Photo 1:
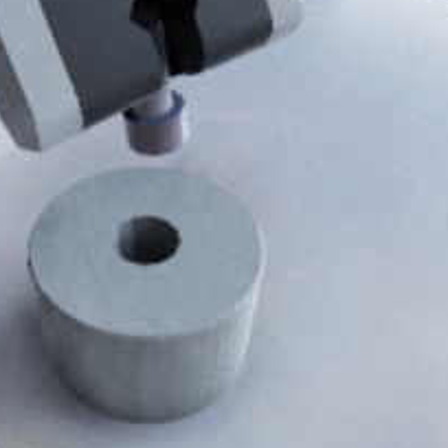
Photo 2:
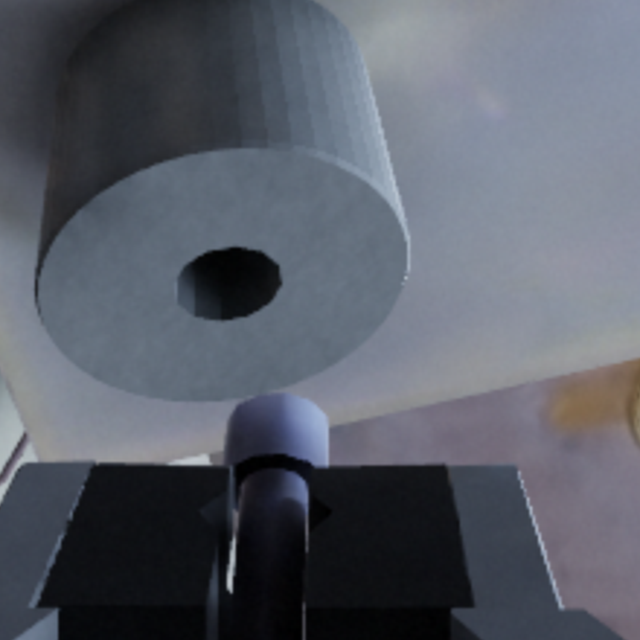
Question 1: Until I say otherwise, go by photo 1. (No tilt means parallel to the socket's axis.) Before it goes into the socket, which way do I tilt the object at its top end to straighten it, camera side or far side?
Far side

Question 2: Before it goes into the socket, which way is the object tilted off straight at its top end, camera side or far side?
Camera side

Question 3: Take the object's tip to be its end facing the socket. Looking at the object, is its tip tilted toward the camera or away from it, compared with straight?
away

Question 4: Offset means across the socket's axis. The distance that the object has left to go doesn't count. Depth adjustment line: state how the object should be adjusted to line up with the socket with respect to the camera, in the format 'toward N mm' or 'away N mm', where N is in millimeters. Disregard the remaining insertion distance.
toward 3.5 mm

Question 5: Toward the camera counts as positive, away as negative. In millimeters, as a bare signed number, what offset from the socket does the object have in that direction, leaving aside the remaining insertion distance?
-3.5

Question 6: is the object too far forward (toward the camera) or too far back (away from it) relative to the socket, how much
too far back, 3.5 mm

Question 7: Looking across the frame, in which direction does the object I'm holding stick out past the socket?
To the right.

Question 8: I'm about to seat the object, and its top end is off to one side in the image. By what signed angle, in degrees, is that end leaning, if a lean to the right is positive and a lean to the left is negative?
-9°

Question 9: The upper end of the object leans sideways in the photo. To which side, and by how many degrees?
Left, 9°
